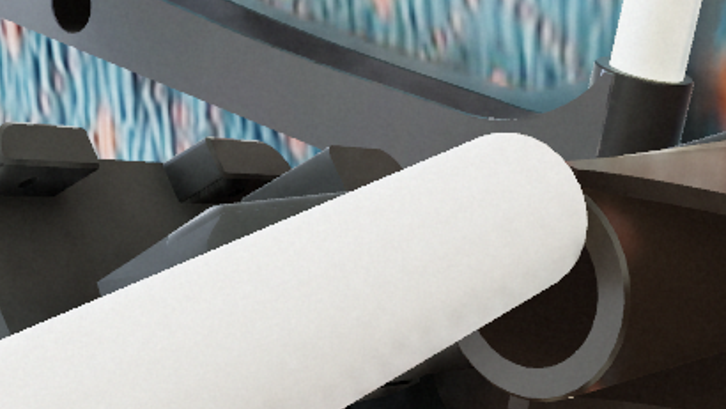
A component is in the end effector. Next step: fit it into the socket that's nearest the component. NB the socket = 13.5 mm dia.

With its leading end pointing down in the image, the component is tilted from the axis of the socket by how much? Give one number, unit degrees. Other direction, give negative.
-8.6
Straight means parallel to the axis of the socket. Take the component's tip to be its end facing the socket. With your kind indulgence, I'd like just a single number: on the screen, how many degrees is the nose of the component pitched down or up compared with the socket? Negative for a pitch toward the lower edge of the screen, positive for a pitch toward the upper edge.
+8.6°
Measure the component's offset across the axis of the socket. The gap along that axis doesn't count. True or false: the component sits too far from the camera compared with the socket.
False
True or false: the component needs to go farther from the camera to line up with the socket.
True
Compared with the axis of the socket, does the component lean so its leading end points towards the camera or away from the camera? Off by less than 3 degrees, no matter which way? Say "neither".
Away
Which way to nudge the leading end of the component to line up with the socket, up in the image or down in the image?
Down
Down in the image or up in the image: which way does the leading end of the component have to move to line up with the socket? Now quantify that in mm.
6.3 mm down
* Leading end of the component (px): (512, 213)
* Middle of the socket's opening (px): (530, 287)
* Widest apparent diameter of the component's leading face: 164 px
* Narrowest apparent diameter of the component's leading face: 142 px
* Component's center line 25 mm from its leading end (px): (360, 289)
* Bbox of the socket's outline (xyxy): [465, 205, 597, 368]
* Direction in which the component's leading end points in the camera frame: [0.40, -0.21, 0.89]
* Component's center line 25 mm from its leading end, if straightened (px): (307, 247)
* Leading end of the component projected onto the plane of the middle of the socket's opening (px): (535, 209)
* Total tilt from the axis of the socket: 12.1 degrees
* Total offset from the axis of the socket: 6.6 mm
